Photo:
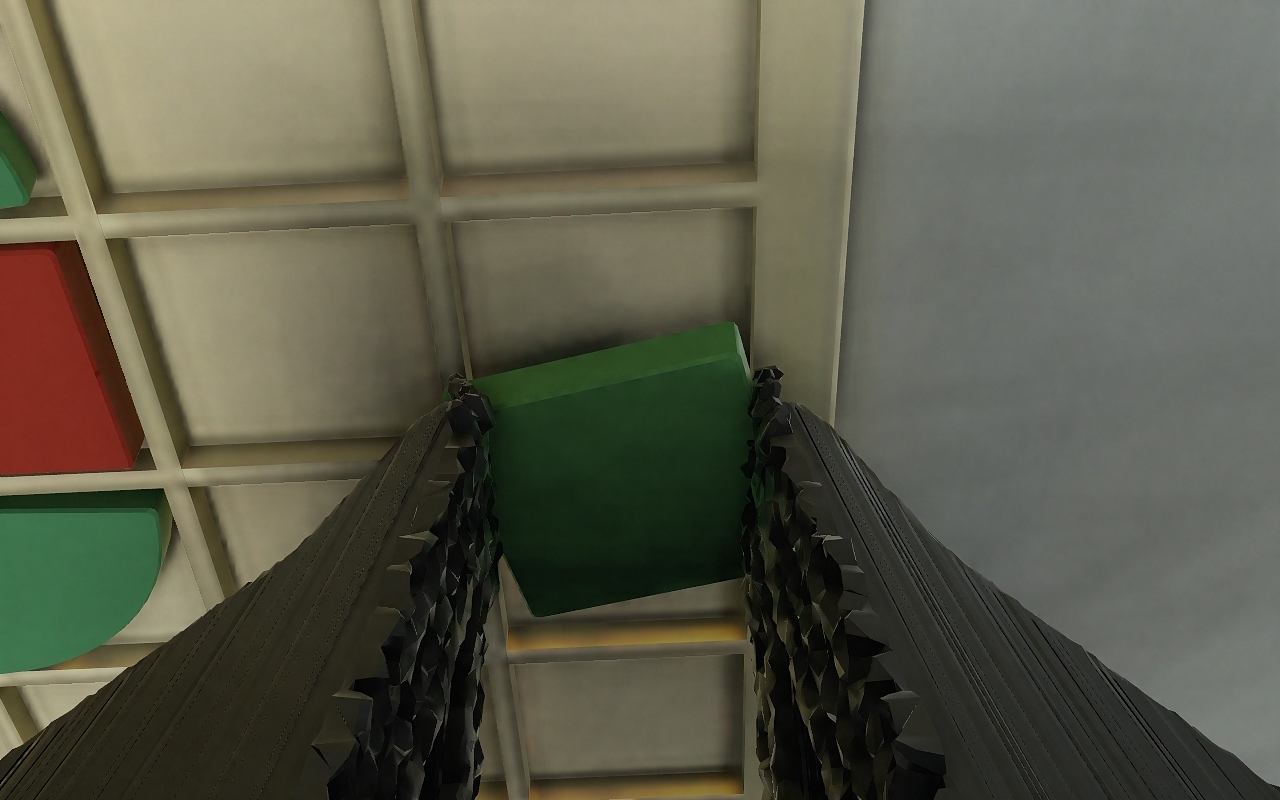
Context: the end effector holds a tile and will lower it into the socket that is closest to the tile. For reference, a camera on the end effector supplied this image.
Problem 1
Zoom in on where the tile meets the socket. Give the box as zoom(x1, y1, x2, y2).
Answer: zoom(290, 100, 870, 680)
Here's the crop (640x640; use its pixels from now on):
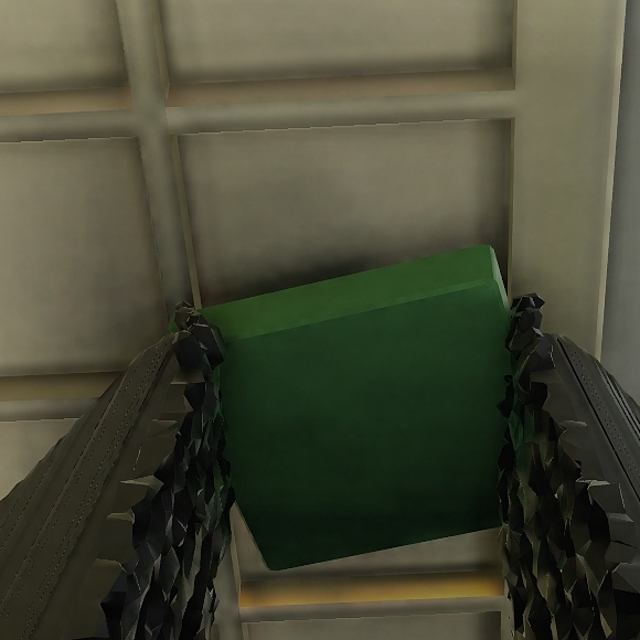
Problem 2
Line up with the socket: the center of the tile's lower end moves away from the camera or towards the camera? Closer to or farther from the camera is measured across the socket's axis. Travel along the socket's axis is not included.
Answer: towards
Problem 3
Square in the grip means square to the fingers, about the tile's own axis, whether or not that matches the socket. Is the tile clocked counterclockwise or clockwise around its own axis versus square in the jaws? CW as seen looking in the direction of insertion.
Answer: counterclockwise
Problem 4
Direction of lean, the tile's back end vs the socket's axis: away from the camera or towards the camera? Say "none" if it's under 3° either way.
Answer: none
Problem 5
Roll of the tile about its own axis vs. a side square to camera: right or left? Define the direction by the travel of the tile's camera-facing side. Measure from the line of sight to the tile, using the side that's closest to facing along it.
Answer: left
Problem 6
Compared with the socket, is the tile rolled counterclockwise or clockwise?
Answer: counterclockwise
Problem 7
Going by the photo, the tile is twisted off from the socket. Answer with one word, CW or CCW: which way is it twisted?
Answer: CCW
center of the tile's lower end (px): [371, 399]
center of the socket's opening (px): [350, 264]
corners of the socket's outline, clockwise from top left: [165, 131], [516, 115], [511, 380], [206, 392]
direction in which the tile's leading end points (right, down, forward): [-0.02, -0.63, 0.78]
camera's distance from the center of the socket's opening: 12.8 cm
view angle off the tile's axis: 41.8°
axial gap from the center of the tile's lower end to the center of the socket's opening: 10.2 mm
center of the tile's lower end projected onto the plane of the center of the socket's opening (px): [370, 320]
